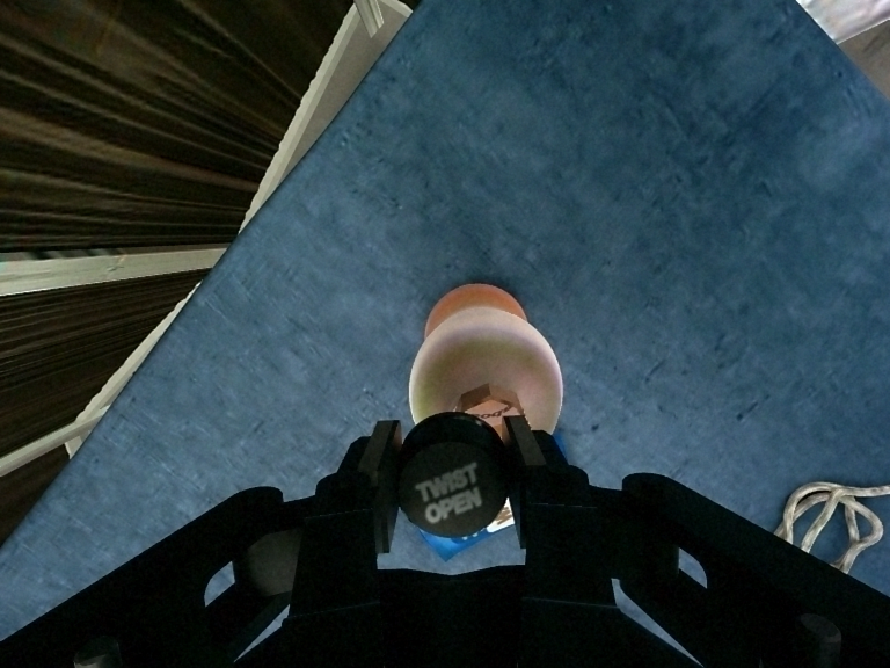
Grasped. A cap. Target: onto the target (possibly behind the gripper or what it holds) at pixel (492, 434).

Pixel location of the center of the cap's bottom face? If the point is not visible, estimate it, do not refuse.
(453, 461)

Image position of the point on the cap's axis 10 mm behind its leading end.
(453, 478)

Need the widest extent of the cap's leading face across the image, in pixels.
107 px

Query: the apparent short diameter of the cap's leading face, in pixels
98 px

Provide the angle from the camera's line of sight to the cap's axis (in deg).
27 degrees

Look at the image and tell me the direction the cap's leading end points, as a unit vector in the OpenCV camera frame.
[0.01, -0.22, 0.97]

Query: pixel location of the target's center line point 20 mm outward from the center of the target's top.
(497, 461)

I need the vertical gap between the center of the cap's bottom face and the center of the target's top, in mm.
15.0 mm

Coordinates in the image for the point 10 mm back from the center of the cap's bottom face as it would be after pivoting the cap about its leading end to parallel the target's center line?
(453, 477)

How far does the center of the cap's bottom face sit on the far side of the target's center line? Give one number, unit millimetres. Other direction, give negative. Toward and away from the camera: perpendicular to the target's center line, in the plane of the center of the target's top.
1.2

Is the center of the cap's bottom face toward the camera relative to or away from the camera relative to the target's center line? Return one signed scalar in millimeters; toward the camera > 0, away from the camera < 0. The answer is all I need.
-1.2

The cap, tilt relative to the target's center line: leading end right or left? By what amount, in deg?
0 degrees

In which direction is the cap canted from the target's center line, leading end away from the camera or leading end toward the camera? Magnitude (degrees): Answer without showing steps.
toward, 1 degree
